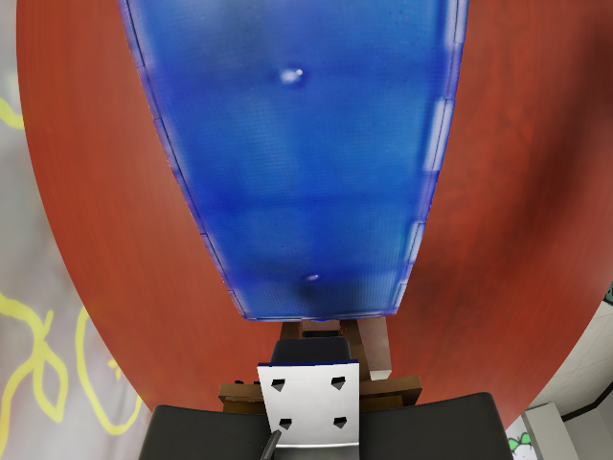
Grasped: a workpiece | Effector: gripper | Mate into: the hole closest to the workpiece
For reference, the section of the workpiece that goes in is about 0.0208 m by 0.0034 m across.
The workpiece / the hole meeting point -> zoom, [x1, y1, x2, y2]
[240, 220, 380, 360]
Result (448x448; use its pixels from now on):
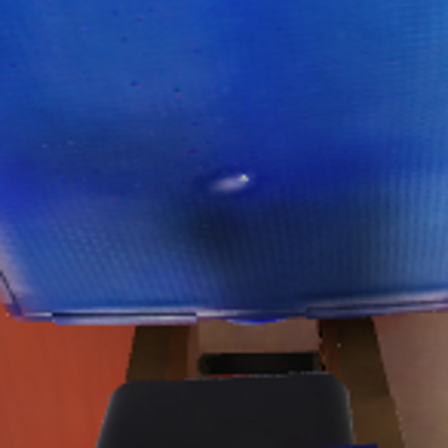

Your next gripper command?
Move the workpiece 2 mm nearer to the camera. Then slide it straight in.

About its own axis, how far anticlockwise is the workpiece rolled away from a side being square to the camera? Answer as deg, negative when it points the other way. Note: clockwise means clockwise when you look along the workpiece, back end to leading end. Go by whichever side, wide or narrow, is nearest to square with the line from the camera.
-2
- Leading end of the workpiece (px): [258, 317]
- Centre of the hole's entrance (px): [262, 363]
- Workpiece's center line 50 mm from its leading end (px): [246, 153]
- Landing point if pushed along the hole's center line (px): [261, 355]
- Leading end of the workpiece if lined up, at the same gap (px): [259, 326]
